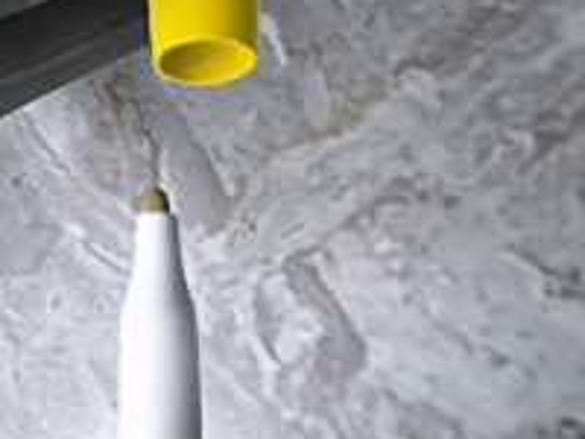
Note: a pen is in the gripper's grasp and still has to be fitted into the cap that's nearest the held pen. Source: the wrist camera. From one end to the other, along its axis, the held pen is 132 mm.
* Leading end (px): (156, 187)
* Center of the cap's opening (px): (205, 63)
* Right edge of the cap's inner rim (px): (251, 61)
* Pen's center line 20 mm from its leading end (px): (159, 384)
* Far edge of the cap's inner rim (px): (204, 82)
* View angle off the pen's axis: 83°
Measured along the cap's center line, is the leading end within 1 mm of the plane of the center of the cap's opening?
No
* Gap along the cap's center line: 1.4 cm
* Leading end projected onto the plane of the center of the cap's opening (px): (155, 63)
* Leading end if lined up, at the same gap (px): (208, 186)
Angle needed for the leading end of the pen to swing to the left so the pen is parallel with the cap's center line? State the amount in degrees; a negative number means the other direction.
0
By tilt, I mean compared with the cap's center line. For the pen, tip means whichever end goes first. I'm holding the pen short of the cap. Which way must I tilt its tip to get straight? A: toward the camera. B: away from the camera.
B
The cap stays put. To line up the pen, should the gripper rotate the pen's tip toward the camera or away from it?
Rotate the tip 12° away from the camera.
